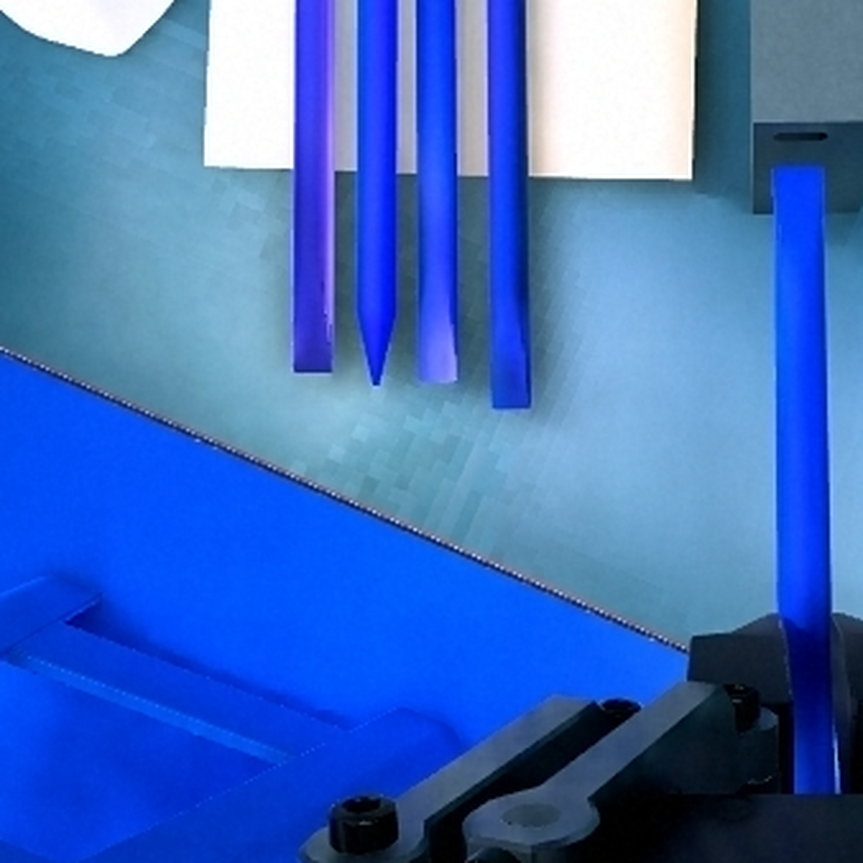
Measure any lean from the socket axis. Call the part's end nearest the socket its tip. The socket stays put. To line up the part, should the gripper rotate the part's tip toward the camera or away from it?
Rotate the tip 13° toward the camera.
